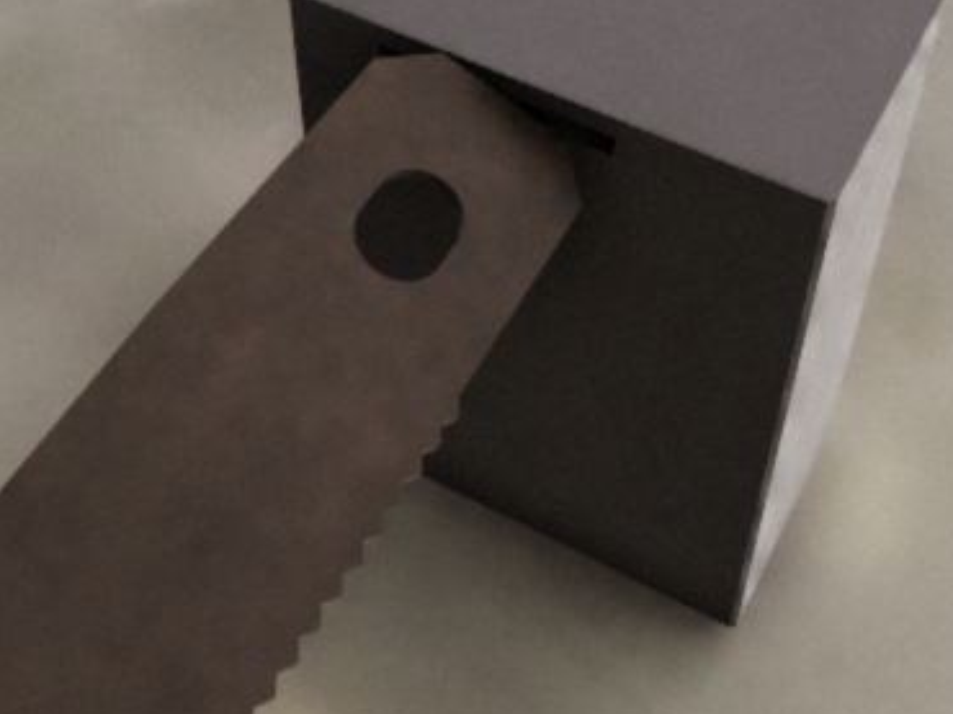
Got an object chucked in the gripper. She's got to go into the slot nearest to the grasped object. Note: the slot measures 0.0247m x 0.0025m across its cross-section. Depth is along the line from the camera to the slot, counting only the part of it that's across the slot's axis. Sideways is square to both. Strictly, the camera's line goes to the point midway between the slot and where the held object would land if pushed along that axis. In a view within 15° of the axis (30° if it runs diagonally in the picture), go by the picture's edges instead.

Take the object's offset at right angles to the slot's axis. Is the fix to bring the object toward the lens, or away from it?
Away from the lens, 1 mm.

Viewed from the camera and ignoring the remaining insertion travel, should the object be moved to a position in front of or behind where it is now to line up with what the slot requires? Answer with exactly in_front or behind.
behind

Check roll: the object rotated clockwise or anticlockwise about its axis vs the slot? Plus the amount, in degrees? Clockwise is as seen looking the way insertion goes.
clockwise, 22 degrees

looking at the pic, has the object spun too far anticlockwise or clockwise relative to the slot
clockwise
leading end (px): (500, 101)
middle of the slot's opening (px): (493, 98)
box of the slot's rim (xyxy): [379, 43, 615, 156]
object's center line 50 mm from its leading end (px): (183, 530)
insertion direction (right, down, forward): [0.49, -0.63, 0.60]
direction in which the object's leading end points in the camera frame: [0.49, -0.63, 0.60]

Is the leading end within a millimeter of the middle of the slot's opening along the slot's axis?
yes
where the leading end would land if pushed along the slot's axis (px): (502, 99)
